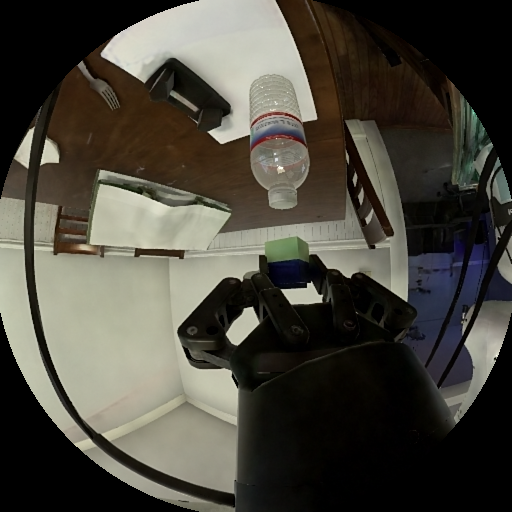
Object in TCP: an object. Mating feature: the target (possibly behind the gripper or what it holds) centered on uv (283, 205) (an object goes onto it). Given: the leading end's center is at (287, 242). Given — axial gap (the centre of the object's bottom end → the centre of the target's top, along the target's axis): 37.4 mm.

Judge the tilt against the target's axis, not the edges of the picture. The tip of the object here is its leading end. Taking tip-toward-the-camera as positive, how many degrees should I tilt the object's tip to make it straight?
7 degrees

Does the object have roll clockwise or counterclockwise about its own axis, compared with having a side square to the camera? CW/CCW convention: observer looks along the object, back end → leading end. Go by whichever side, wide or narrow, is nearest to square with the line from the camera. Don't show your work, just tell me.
counterclockwise

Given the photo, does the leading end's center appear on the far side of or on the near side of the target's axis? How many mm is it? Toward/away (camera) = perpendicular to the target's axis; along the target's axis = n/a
Hard to tell from this view: somewhere between 10.0 mm to the near side and 3.0 mm to the far side. I'd look again from closer, or from another side.

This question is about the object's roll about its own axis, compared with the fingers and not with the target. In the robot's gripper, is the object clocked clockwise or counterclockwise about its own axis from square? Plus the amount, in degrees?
counterclockwise, 33 degrees

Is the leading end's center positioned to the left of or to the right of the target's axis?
right

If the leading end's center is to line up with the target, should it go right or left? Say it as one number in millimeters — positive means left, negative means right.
2.1

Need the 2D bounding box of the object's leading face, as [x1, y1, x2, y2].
[264, 235, 308, 248]

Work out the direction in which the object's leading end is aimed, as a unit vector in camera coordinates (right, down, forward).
[-0.03, -0.98, 0.19]

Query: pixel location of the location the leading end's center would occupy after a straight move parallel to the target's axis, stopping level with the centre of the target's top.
(285, 205)
